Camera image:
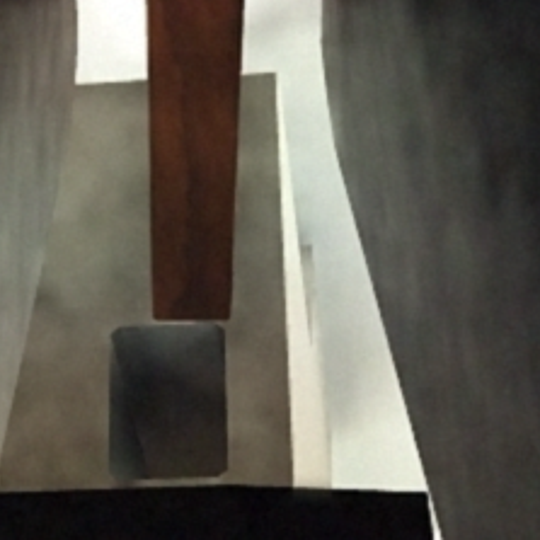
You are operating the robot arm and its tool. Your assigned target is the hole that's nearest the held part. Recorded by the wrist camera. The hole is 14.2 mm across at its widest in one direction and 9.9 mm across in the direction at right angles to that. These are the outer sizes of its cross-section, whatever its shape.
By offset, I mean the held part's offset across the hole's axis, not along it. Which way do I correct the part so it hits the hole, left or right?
left

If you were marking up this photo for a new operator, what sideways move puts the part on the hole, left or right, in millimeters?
Left, 4 mm

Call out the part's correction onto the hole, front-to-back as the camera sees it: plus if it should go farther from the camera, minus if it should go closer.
+3 mm

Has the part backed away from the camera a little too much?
No

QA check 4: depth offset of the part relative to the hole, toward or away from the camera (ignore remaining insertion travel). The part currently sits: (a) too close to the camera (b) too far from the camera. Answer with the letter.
a

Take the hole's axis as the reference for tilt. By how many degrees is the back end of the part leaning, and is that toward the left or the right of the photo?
7°, toward the right.

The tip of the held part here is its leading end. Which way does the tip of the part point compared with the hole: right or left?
Left

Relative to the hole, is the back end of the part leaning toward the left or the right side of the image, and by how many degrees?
Toward the right side, 7 degrees

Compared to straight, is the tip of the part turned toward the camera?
Yes

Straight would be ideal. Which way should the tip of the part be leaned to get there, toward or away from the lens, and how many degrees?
Away from the lens, 5°
